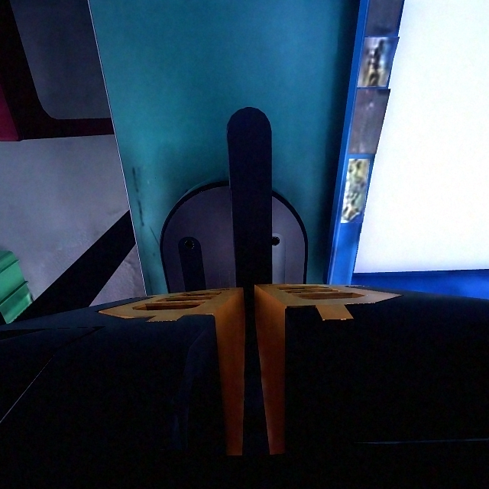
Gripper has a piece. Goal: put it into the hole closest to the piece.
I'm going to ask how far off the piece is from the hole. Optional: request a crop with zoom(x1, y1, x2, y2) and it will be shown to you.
zoom(170, 309, 350, 489)
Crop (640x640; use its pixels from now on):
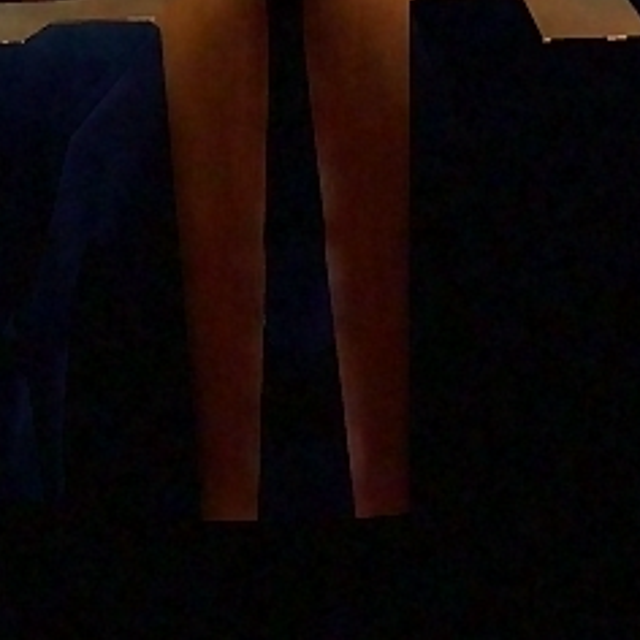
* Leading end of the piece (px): x=316, y=346
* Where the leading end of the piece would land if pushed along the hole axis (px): x=316, y=361

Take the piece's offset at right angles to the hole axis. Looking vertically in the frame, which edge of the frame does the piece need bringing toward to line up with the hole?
The bottom edge

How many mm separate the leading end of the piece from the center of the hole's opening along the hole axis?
Unclear from nearly end-on: probably 8 to 24 mm. A side view would settle it.

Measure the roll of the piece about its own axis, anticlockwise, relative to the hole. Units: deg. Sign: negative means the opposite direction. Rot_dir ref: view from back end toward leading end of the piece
+14
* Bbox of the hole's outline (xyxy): [251, 375, 392, 438]
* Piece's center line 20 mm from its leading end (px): x=312, y=227
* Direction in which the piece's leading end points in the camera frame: [0.04, 0.91, 0.41]

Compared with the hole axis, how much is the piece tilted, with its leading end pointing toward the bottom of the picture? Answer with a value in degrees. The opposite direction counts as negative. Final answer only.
+27

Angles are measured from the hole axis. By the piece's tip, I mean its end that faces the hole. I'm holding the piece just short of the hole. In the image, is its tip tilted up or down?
Down

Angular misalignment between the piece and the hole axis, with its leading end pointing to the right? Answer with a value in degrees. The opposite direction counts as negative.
+1
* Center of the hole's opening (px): x=321, y=406
